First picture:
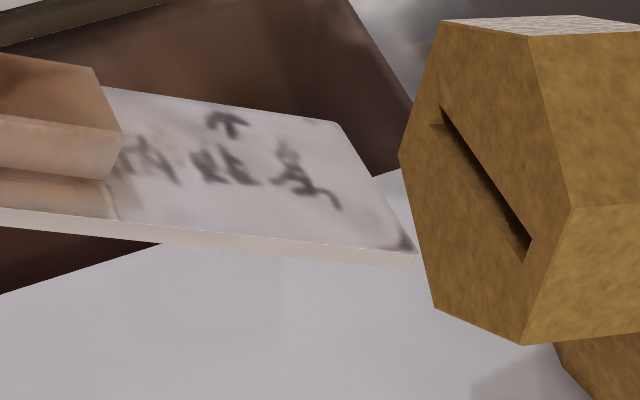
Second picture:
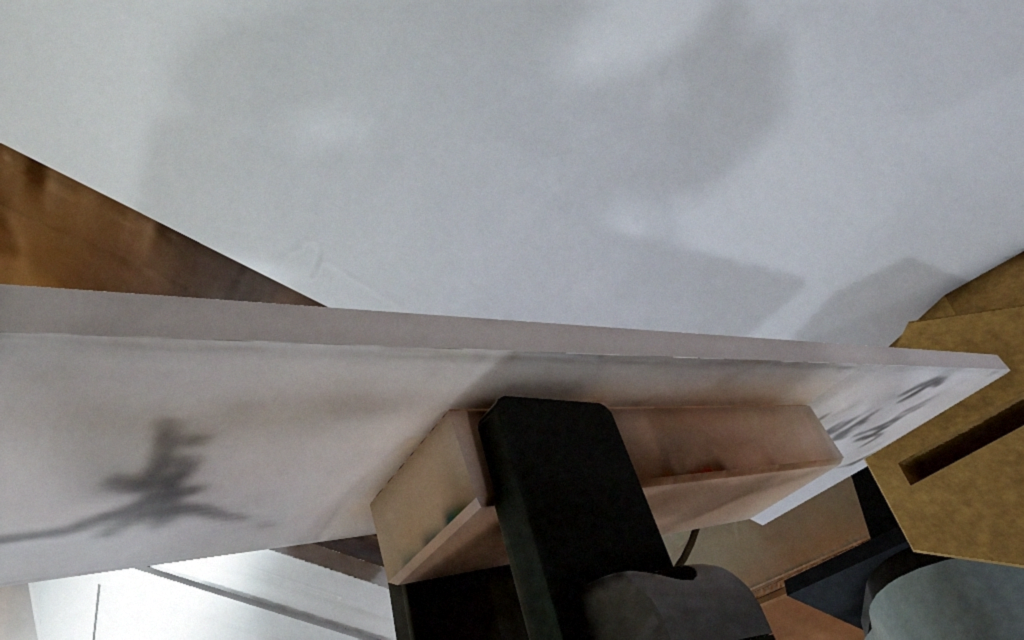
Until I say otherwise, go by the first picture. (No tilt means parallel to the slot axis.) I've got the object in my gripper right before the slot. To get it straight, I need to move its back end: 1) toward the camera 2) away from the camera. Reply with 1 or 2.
2
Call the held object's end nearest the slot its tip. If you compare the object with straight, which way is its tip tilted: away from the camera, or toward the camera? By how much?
Away from the camera, 8 degrees
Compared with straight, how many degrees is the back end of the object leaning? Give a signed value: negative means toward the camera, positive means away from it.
-8°
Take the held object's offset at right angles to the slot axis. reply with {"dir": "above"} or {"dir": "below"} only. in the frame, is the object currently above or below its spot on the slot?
{"dir": "below"}
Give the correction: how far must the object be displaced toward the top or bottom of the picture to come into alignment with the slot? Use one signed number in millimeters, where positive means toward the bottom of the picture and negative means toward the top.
-1.9 mm
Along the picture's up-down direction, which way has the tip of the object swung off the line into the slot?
Downward
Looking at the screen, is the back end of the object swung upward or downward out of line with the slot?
upward
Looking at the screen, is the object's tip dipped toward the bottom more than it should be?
Yes
